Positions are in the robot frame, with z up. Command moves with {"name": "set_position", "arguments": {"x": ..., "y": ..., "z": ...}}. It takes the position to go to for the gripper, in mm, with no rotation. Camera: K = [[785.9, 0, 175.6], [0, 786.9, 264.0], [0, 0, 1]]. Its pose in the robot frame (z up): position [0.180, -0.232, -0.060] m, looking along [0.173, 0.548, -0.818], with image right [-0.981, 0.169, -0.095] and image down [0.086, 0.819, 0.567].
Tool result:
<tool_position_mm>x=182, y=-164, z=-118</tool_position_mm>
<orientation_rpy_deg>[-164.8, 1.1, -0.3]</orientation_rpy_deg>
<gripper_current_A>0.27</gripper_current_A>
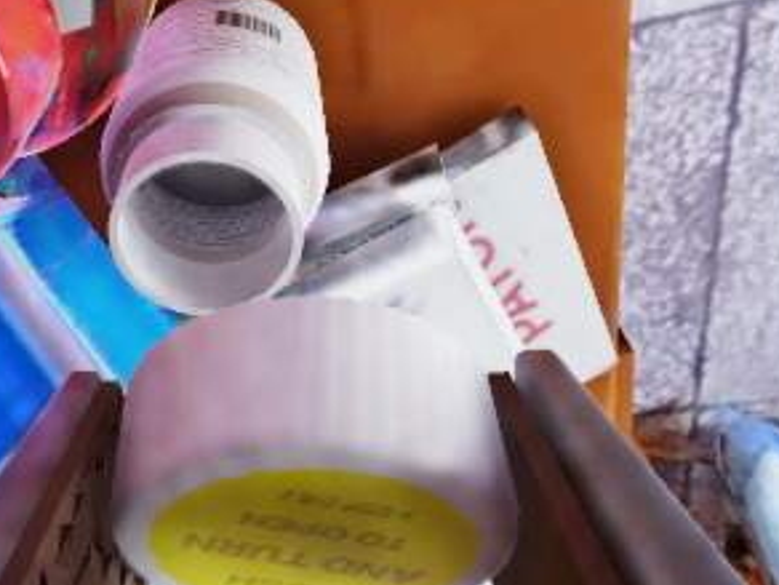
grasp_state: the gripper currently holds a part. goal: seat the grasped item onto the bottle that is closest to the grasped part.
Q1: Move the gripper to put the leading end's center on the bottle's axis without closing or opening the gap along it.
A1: {"name": "set_position", "arguments": {"x": 196, "y": -158, "z": -118}}
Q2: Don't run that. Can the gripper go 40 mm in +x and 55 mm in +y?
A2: {"name": "set_position", "arguments": {"x": 222, "y": -109, "z": -118}}
